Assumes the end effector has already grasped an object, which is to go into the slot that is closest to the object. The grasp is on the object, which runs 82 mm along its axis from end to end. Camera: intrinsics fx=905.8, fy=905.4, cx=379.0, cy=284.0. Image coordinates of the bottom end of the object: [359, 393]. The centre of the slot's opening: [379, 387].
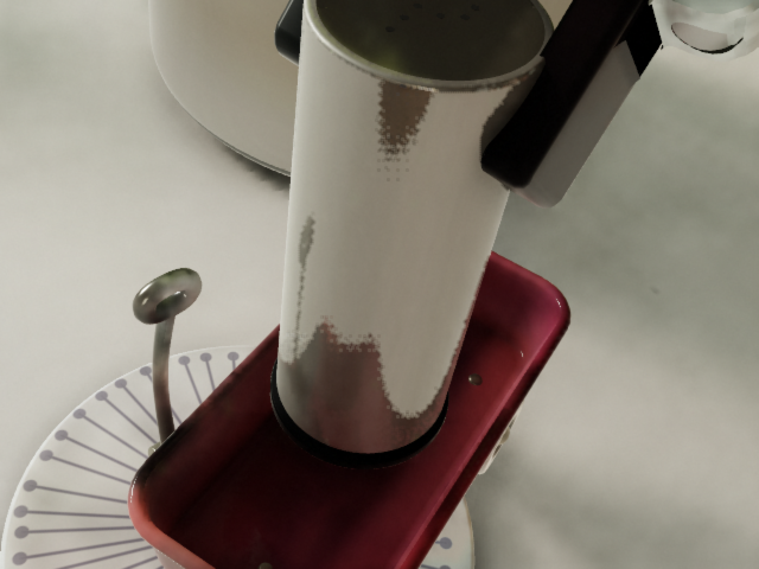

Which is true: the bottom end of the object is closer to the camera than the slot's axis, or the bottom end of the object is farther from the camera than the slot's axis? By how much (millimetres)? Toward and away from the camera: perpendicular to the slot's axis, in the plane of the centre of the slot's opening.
Closer, 5.0 mm
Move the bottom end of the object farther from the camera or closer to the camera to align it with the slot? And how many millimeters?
Farther, 5.0 mm
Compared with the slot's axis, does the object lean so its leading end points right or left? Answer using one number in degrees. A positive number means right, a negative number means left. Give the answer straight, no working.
1.0
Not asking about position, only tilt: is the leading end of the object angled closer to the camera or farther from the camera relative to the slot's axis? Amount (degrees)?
Farther, 1.1°
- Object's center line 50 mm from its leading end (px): [395, 200]
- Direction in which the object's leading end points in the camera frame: [-0.13, 0.67, 0.73]
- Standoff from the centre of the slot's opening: 3.3 mm
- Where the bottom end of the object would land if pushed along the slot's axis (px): [357, 403]
